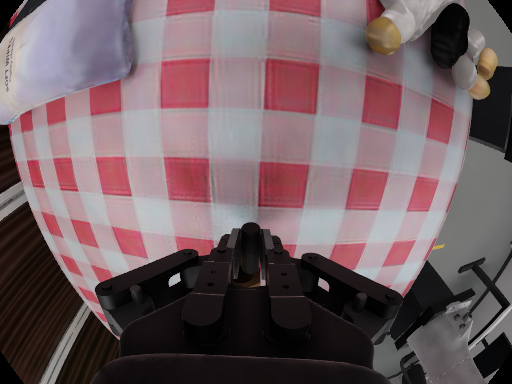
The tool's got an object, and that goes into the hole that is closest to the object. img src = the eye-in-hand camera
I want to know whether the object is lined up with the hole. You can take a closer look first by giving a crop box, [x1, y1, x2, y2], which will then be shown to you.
[190, 220, 290, 320]
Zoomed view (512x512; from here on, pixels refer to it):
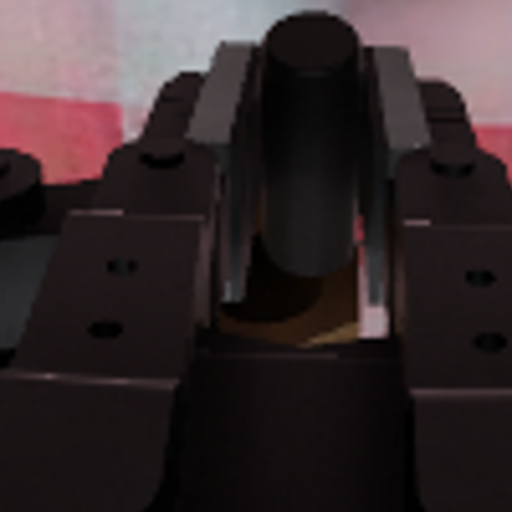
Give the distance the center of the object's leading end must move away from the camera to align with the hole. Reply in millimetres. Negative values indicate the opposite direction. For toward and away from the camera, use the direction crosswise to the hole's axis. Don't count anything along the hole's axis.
-3.0
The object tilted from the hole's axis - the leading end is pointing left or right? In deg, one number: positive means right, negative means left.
0
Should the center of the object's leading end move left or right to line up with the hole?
Left
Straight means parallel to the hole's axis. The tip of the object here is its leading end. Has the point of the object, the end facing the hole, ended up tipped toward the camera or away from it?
Away from it
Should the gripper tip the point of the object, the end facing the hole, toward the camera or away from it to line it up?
Toward the camera
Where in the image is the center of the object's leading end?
[310, 240]
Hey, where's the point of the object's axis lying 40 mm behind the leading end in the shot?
[311, 53]
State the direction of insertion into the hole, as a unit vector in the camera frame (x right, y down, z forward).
[-0.02, 0.91, 0.41]
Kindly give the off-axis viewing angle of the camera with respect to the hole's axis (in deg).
43°
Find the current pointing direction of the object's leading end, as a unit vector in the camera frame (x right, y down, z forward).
[-0.02, 0.87, 0.50]
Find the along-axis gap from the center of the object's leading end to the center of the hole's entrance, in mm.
5.4 mm
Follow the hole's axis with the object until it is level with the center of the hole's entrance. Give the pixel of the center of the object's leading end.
[310, 263]
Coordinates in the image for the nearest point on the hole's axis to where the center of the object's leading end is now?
[262, 254]
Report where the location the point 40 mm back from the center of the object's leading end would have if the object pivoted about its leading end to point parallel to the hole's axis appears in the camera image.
[310, 37]
